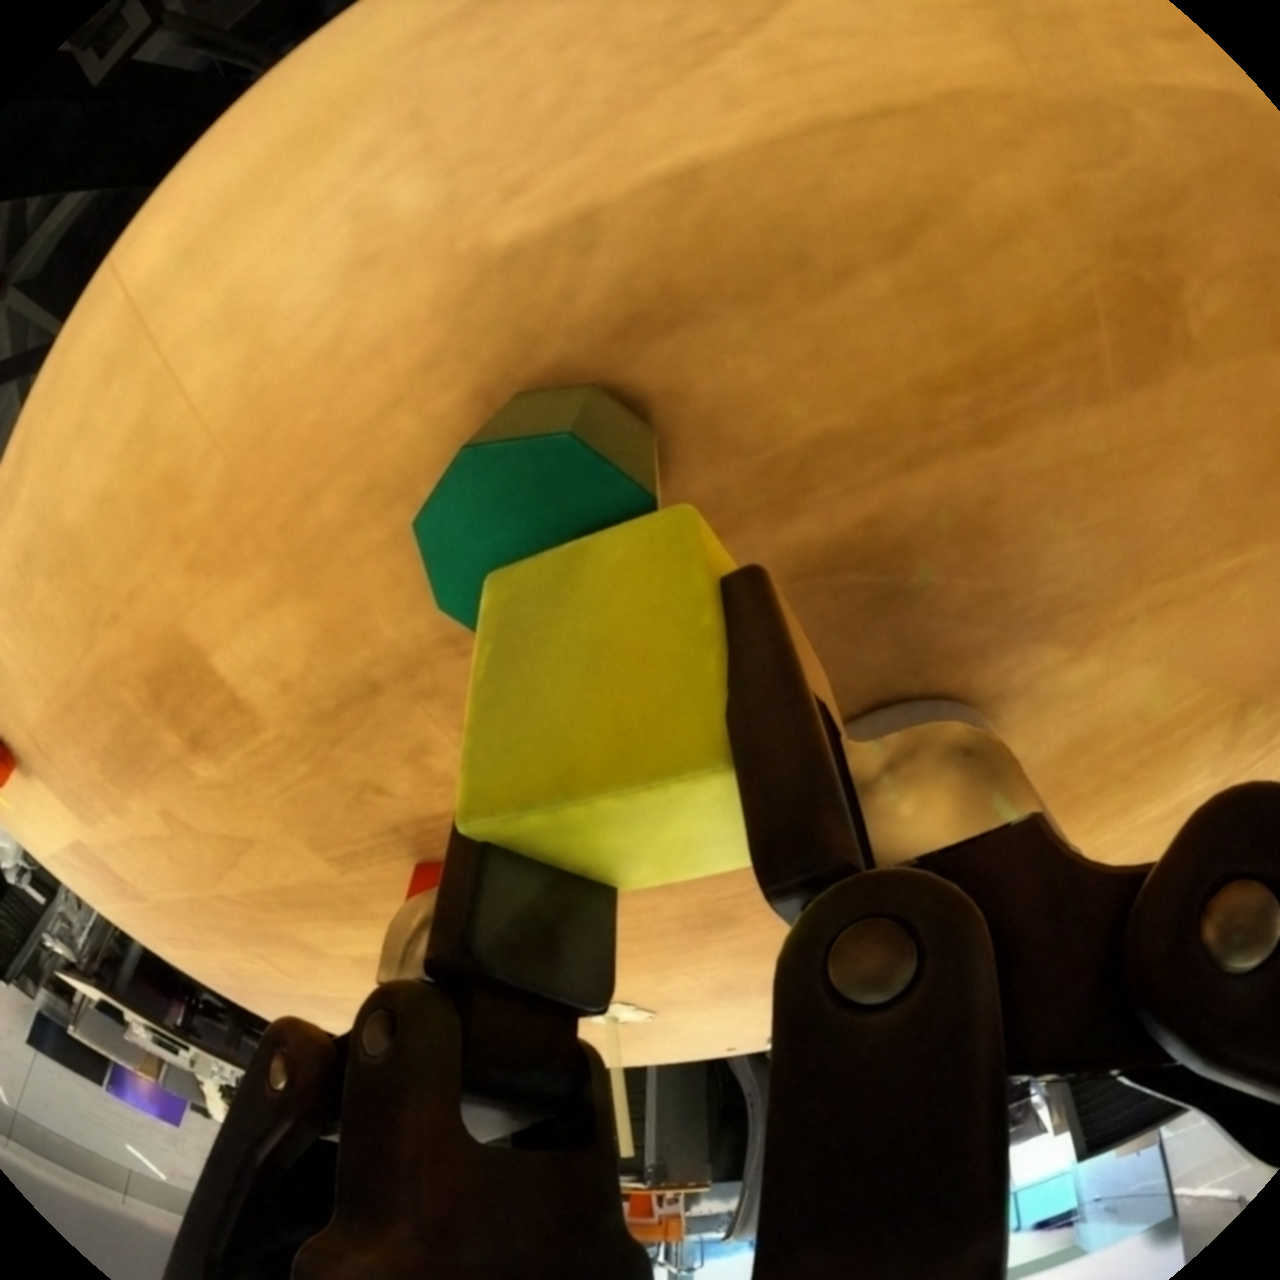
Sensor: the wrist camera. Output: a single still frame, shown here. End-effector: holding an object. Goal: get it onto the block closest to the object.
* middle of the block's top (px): (536, 557)
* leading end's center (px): (640, 602)
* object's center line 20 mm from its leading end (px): (654, 729)
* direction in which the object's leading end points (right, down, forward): [-0.08, -0.76, 0.64]
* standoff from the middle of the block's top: 9.5 mm
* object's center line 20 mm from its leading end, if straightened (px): (637, 702)
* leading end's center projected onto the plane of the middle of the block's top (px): (641, 568)
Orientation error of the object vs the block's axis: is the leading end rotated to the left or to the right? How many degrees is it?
8 deg left
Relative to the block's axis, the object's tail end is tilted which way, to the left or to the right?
right
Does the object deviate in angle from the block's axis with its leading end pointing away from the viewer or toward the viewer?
toward
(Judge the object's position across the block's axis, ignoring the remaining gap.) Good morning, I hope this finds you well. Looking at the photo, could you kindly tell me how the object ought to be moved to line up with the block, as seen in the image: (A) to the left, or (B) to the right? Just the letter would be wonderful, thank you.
A
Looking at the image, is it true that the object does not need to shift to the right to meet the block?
Yes
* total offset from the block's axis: 15.7 mm
